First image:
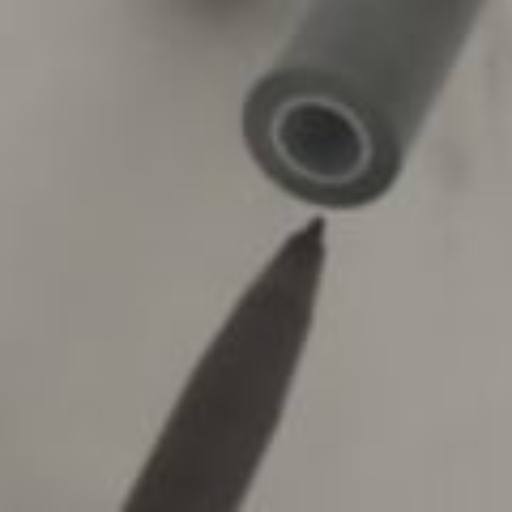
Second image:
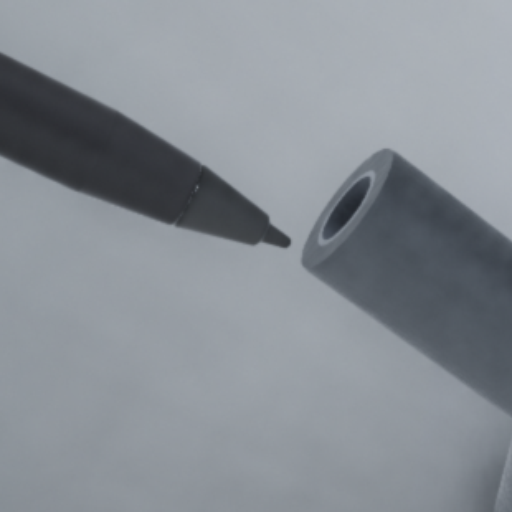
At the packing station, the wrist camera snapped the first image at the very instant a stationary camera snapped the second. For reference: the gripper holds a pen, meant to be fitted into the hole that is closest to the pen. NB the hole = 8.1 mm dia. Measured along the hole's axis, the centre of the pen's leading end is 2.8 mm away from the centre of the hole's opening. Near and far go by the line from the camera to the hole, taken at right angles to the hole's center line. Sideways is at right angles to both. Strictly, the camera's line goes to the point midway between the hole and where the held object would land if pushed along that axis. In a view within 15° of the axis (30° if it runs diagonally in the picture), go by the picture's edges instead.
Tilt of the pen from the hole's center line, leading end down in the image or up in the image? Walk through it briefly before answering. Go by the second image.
Leading end at (290,244)
30 mm back along its center line: (21,115)
If it were straight, that would be at (49,69)
The difference has a component of 53.3 px down in the image
At about 10.16 px/mm, that's 53.3 / 10.16 = 5.2 mm
Its rear end leans asin(5.2 / 30) = 10° that way, so its leading end points up in the image
=> Up

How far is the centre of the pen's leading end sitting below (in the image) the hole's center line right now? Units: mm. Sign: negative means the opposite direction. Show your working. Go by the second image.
Leading end at (290,244), hole at (346,207)
Gap along the axis ≈ 2.8 mm
Pushed straight in, it lands at (311,260)
Its miss has a component of 62.4 px down in the image
Scale that way ≈ 9.56 px/mm
Offset = 62.4 / 9.56 = 6.5 mm
=> 6.5
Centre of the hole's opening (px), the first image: (320,140)
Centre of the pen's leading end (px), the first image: (320,217)
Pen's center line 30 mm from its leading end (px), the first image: (197,474)
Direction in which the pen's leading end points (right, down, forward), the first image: [0.35, -0.81, 0.48]
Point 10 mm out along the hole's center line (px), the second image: (270,151)
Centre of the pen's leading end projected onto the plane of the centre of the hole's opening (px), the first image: (330,199)

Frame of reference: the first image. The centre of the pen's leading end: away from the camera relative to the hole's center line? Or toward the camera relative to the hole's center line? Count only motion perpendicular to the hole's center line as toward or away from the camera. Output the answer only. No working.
Away

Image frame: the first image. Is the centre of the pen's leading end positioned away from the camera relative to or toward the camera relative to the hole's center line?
Away
